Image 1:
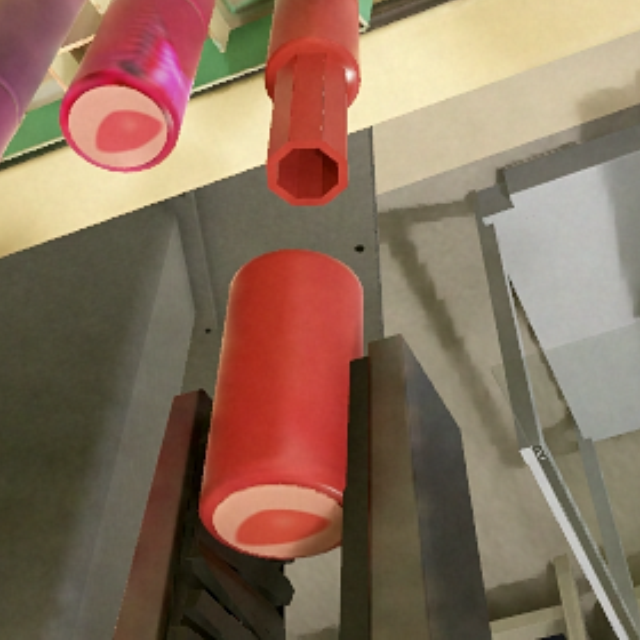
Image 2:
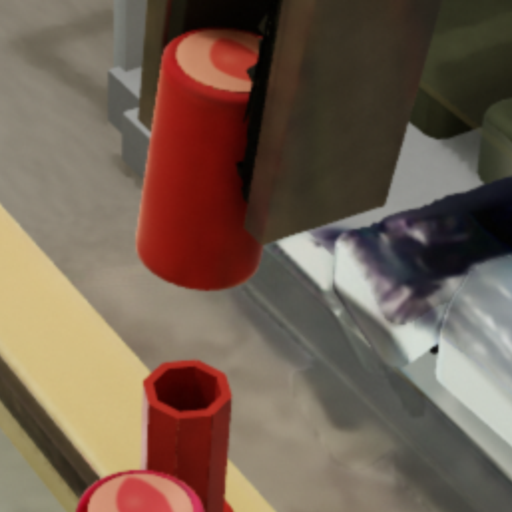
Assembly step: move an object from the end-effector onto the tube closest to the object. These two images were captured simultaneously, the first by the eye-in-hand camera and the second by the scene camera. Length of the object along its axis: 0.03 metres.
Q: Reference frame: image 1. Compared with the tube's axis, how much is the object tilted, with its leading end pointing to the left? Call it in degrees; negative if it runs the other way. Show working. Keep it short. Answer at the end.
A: Leading end at (296, 293)
30 mm back along its center line: (281, 521)
If it were straight, that would be at (283, 503)
The difference has a component of 1.6 px to the left
At about 9.92 px/mm, that's 1.6 / 9.92 = 0.2 mm
Its back end leans asin(0.2 / 30) = 0° that way
Final answer: 0
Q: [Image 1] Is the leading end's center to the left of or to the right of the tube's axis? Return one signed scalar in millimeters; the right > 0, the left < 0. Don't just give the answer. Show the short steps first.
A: Leading end at (296, 293), tube at (307, 174)
Gap along the axis ≈ 25.0 mm
Pushed straight on, it lands at (304, 176)
Its miss has a component of 3.1 px to the left
Scale that way ≈ 6.66 px/mm
Offset = 3.1 / 6.66 = 0.5 mm
Final answer: -0.5
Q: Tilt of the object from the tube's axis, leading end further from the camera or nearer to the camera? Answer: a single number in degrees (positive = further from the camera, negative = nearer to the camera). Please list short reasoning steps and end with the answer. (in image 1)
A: If it were straight, the object would be seen about 43° from end-on
It's seen about 49° from end-on
Its back end leans 49 - 43 = 6° further from the camera, so its leading end points nearer to the camera
Final answer: -6
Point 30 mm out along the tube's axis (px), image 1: (298, 319)
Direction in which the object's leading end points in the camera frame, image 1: [0.01, -0.60, 0.80]
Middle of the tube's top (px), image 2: (187, 388)
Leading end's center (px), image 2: (197, 252)
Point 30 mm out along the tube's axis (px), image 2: (195, 220)
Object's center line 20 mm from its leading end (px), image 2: (219, 128)
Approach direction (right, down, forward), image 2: [-0.04, 0.73, 0.68]
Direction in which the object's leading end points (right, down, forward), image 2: [-0.14, 0.73, 0.67]
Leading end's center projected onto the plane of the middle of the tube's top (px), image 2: (191, 390)
